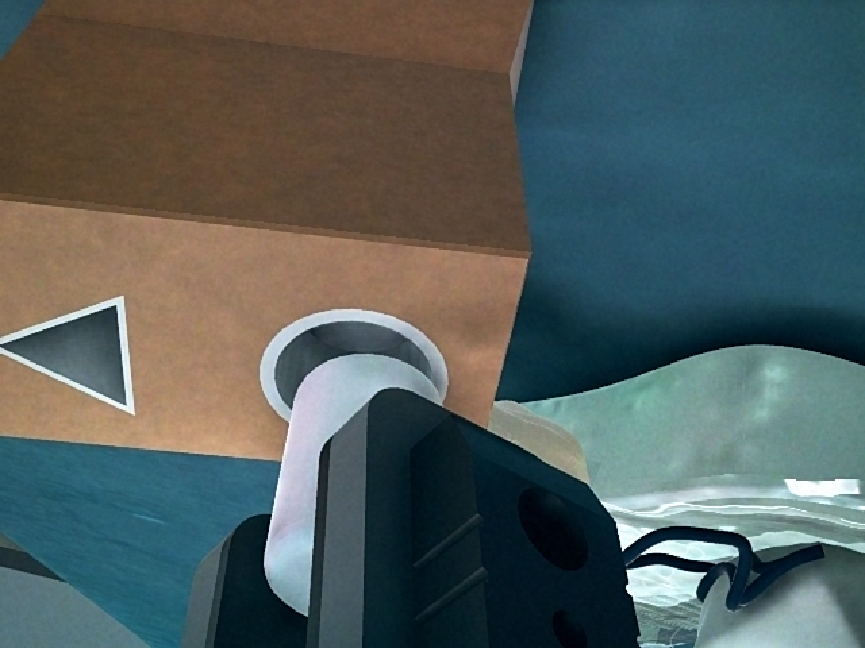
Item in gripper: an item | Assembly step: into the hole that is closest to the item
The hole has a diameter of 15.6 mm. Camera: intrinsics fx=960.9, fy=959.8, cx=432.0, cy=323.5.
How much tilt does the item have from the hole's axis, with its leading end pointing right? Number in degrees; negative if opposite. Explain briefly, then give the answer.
Leading end at [369, 402]
10 mm back along its center line: [361, 479]
If it were straight, that would be at [364, 480]
The difference has a component of 2.8 px left
At about 10.89 px/mm, that's 2.8 / 10.89 = 0.3 mm
Its rear end leans asin(0.3 / 10) = 2° that way, so its leading end points right
Final answer: 2

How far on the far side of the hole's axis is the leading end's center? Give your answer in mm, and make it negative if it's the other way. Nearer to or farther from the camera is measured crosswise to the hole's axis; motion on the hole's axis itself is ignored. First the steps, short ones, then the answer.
Leading end at [369, 402], hole at [354, 380]
Gap along the axis ≈ 0.7 mm
Pushed straight in, it lands at [370, 397]
Its miss has a component of 15.7 px to the far side
Scale that way ≈ 7.12 px/mm
Offset = 15.7 / 7.12 = 2.2 mm
Final answer: 2.2

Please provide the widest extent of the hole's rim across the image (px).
159 px

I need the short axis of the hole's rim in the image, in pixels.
113 px

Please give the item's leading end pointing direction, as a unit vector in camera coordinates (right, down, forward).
[0.03, -0.65, 0.76]

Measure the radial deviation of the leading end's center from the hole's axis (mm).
2.8 mm
